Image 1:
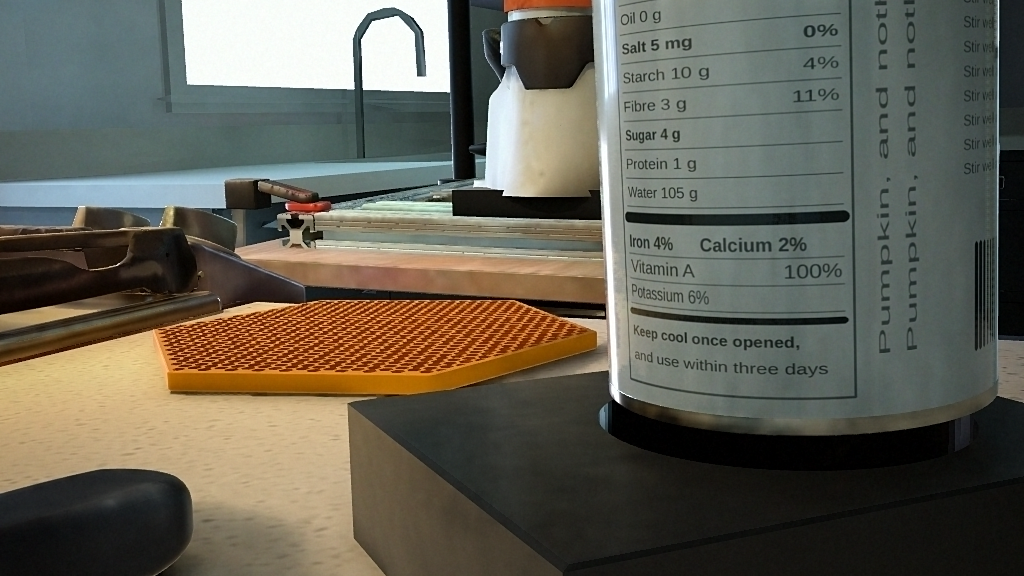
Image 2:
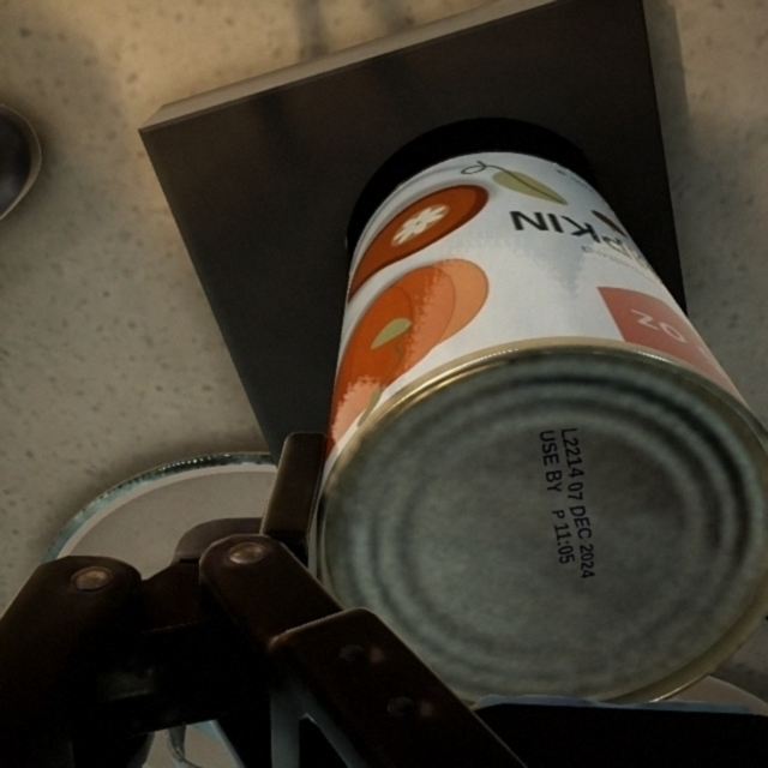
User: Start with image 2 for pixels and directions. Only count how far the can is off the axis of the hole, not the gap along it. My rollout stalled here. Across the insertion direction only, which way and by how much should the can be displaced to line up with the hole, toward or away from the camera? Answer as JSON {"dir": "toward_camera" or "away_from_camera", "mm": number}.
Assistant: {"dir": "toward_camera", "mm": 6}
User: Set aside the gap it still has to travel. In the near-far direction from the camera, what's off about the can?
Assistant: It's too far from the camera.
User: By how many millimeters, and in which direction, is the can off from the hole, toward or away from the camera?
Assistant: 6 mm away from the camera
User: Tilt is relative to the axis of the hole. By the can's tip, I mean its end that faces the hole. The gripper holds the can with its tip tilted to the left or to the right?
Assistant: The tip is tilted to the right.
